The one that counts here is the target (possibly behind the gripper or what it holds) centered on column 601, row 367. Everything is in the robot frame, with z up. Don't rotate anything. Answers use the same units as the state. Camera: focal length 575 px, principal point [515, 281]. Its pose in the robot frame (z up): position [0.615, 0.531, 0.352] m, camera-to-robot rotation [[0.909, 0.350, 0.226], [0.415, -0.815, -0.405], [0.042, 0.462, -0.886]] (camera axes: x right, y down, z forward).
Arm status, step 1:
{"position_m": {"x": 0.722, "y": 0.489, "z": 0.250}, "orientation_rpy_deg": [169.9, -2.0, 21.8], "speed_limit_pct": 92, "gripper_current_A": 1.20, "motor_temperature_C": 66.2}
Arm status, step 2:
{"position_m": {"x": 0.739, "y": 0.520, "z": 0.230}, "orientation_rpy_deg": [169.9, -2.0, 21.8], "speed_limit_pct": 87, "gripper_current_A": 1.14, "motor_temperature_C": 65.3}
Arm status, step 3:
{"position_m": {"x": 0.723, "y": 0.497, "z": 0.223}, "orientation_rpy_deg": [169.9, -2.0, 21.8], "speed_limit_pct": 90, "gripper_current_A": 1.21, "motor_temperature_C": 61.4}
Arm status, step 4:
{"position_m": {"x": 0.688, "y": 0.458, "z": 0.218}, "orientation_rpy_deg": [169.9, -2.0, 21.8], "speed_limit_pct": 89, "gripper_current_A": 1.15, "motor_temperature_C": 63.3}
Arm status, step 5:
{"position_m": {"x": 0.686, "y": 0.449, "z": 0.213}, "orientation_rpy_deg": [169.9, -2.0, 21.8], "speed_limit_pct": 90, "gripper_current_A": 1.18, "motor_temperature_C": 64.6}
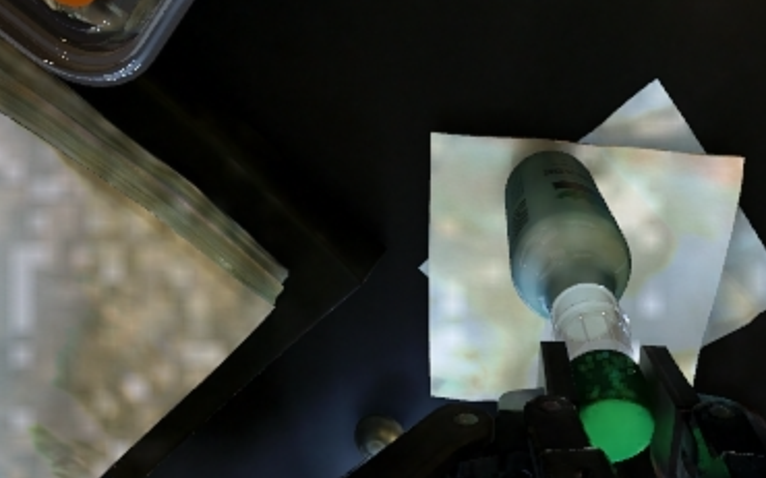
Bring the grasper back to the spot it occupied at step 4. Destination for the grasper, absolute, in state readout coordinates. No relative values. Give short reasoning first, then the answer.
Now at {"x": 0.686, "y": 0.449, "z": 0.213}
Move by {"x": 0.002, "y": 0.009, "z": 0.005}
x: 0.686 + 0.002 = 0.688
y: 0.449 + 0.009 = 0.458
z: 0.213 + 0.005 = 0.218
=> {"x": 0.688, "y": 0.458, "z": 0.218}
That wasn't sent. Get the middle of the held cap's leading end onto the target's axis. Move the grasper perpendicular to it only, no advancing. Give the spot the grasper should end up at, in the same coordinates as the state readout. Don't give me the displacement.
{"x": 0.685, "y": 0.453, "z": 0.213}
